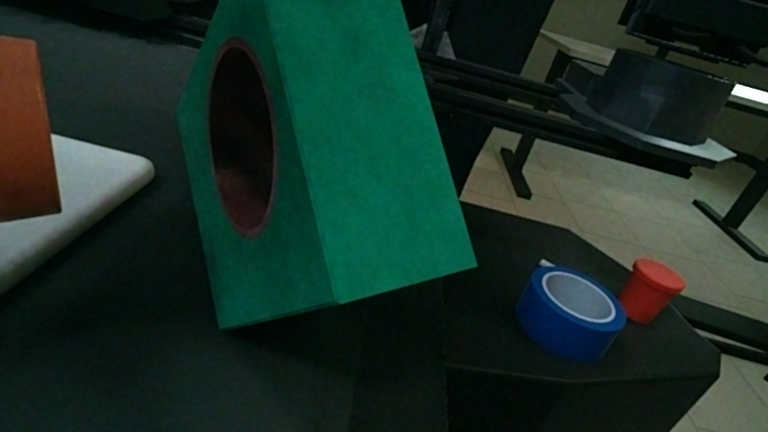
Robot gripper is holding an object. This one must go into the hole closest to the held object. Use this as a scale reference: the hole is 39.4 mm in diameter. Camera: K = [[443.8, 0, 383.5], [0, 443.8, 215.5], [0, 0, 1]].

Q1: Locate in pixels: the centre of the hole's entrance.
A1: (237,142)

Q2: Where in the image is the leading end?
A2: (50,130)

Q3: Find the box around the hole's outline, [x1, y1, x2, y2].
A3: [209, 47, 273, 230]

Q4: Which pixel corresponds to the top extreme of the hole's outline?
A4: (230,47)

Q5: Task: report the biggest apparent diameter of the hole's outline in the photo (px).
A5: 184 px

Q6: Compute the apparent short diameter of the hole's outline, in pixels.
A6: 62 px

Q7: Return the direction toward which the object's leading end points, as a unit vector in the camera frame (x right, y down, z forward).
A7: [0.81, -0.12, 0.58]

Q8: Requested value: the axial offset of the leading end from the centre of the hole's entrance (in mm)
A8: 33 mm

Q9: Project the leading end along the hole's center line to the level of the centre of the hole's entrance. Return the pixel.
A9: (213,129)

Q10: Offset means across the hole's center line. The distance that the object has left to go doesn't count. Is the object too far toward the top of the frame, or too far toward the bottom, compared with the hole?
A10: Too far toward the top

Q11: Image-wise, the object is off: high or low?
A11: High

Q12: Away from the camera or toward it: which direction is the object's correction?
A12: Toward the camera.

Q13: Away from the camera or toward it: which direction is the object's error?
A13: Away from the camera.

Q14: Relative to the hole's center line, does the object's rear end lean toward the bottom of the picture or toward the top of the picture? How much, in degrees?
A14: 0°

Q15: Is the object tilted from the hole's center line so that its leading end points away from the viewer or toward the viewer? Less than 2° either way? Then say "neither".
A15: neither

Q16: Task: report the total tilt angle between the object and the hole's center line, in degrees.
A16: 1°
